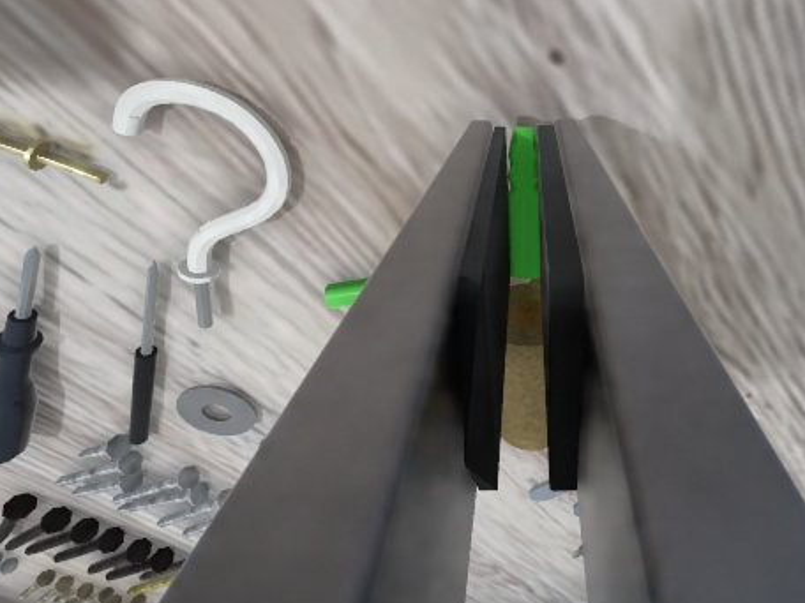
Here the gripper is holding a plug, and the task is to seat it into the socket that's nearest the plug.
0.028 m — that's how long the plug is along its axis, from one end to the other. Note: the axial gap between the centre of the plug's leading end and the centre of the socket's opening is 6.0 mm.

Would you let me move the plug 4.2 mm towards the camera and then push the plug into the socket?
No. Swing the plug's back end 23 deg towards the camera, pivoting on its leading end. Then make that move, and push it straight in.
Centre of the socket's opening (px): [529, 312]
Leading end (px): [527, 274]
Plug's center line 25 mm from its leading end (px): [523, 144]
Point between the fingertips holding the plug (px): [525, 196]
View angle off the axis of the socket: 47 deg
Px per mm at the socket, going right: 5.2
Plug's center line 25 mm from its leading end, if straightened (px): [522, 156]
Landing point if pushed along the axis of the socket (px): [527, 297]
